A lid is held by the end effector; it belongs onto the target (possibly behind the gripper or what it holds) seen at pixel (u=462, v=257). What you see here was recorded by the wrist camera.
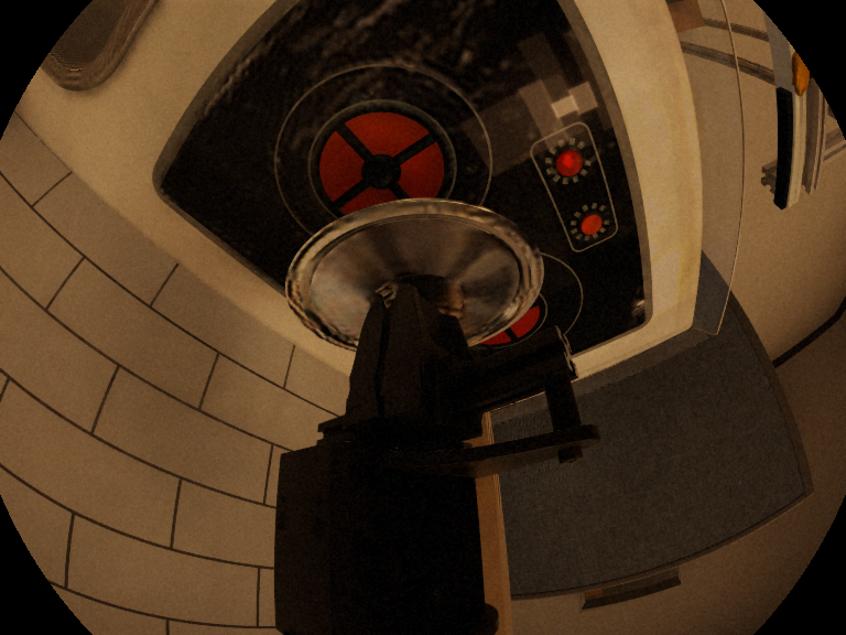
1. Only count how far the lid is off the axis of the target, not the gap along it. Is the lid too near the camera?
Yes
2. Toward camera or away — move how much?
11.0 mm away from the camera.
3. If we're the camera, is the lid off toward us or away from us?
toward us
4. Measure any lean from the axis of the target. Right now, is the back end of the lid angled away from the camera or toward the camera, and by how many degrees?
Away from the camera, 10 degrees
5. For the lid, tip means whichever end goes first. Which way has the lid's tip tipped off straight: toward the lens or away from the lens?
Toward the lens, by 10°.
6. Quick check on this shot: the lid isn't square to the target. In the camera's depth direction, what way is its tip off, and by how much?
Toward the camera, 10°
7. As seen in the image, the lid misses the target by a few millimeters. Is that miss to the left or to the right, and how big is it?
To the left, 21.7 mm
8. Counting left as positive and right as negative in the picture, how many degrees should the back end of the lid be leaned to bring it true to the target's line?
2°
